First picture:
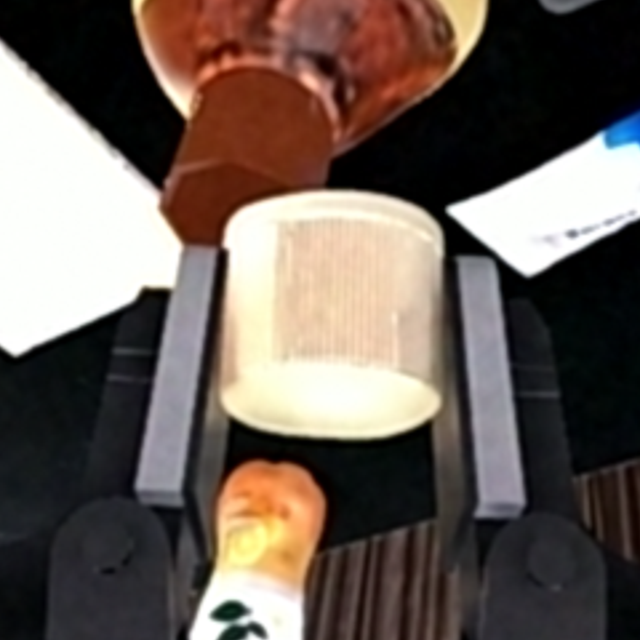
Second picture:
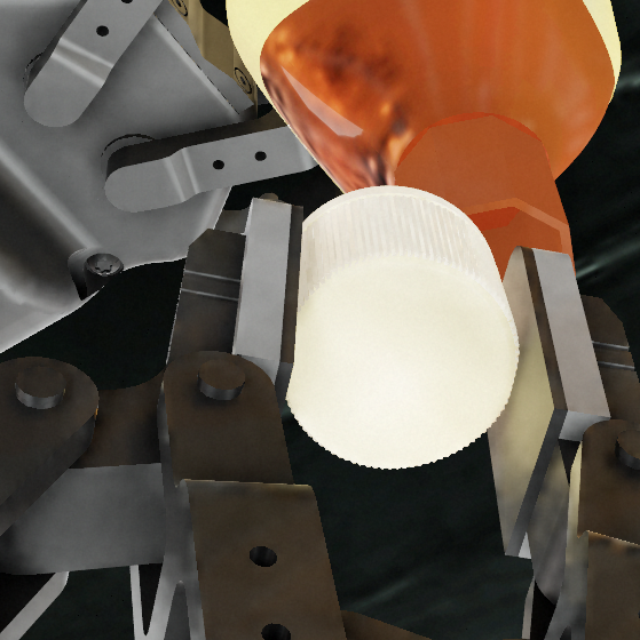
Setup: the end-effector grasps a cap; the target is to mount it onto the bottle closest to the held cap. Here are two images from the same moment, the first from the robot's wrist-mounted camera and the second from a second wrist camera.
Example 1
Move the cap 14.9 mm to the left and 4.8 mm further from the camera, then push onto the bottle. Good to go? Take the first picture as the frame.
No. Swing the cap's rear end 8 degrees to the left and 15 degrees nearer to the camera, pivoting on its leading end. Then make that move, and guide it straight on.
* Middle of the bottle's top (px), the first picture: (236, 217)
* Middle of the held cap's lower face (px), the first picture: (334, 239)
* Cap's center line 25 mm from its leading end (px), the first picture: (329, 405)
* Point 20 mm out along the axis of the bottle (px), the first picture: (207, 317)
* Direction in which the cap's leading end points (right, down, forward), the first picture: [0.03, -0.89, 0.45]
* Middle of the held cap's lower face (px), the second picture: (388, 288)
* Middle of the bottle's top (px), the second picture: (493, 267)
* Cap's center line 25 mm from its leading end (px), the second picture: (401, 366)
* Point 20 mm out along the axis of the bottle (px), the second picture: (518, 362)
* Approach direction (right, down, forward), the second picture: [-0.09, -0.54, 0.84]
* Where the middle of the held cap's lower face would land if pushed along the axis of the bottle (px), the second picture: (384, 267)
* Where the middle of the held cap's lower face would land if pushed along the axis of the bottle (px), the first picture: (338, 217)

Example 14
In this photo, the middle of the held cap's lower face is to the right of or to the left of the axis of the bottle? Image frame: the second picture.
Left

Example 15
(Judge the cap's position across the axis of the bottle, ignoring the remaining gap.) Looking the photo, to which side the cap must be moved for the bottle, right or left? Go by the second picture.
Right

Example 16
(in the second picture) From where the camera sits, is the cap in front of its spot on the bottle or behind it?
in front
